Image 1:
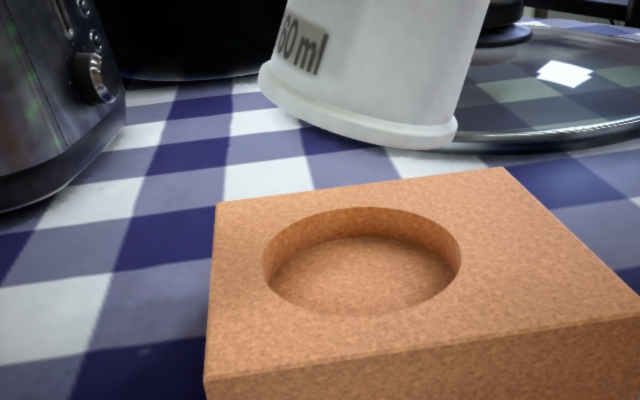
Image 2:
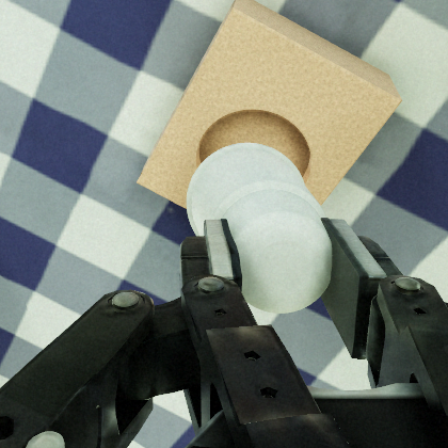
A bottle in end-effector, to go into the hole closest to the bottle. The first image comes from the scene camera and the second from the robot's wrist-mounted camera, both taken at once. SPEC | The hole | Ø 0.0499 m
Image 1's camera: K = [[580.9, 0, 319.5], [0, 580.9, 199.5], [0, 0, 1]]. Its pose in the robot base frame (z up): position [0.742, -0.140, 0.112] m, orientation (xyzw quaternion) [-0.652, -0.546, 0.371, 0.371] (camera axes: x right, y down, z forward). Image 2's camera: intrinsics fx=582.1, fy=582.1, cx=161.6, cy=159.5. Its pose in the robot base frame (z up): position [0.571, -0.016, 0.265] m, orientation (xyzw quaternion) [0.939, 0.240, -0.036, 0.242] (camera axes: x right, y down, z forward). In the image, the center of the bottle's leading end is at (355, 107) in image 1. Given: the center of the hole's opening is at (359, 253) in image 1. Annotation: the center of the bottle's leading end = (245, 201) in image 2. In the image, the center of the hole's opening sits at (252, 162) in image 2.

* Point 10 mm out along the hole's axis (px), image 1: (357, 218)
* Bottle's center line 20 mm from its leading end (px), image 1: (382, 18)
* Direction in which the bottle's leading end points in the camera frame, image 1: [-0.26, 0.87, 0.42]
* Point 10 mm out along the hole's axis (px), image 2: (251, 173)
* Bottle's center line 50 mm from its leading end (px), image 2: (269, 242)
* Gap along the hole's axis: 37.3 mm
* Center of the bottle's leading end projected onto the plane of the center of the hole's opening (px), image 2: (250, 158)
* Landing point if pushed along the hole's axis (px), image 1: (363, 249)

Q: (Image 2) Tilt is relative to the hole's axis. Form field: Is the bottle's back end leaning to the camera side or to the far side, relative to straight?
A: The back end leans 17.1° to the camera side.

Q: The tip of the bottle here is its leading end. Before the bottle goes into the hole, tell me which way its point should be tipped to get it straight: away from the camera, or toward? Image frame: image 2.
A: Toward

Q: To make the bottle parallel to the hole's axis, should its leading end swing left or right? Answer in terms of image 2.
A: Right

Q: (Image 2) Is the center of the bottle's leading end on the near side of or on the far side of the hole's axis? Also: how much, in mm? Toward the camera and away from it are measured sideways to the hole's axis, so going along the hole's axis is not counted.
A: Near side, 1.9 mm

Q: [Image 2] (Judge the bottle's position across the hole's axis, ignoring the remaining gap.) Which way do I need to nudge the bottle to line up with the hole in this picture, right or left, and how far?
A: Right, 1.0 mm

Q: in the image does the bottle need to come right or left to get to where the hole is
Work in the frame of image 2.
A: right
